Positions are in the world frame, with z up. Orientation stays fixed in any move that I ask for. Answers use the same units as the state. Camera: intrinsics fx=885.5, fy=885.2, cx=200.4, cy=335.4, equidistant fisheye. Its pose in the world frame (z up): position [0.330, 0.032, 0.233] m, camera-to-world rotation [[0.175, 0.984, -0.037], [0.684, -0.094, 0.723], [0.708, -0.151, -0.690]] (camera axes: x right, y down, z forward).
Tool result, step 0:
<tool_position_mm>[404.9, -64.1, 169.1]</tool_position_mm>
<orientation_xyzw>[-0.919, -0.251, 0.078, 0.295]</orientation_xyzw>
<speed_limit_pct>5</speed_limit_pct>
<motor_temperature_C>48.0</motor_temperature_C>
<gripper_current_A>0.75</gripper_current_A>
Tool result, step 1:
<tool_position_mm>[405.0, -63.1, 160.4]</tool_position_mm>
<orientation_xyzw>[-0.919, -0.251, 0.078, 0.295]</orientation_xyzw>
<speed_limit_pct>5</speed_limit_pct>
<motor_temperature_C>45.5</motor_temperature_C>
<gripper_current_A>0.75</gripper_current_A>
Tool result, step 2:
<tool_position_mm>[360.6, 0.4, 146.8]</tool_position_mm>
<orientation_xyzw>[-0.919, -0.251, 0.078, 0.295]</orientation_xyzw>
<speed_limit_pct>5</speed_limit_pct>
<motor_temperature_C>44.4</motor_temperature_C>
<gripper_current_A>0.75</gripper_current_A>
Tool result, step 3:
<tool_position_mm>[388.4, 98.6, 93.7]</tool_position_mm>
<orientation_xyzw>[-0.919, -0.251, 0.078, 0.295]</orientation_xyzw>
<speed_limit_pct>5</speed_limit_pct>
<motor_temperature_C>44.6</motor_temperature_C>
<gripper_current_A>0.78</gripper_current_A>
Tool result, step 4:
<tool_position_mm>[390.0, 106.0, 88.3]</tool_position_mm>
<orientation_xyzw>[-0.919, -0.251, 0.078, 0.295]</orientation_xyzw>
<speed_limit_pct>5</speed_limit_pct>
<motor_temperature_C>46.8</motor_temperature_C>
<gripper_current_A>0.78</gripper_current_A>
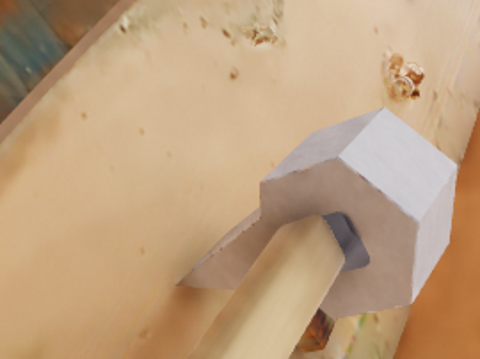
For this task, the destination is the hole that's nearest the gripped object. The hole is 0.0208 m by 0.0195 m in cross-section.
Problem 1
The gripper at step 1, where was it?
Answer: [405.0, -63.1, 160.4]
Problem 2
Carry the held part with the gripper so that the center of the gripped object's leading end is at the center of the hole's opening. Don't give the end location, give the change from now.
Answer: [2.0, 3.2, 5.7]
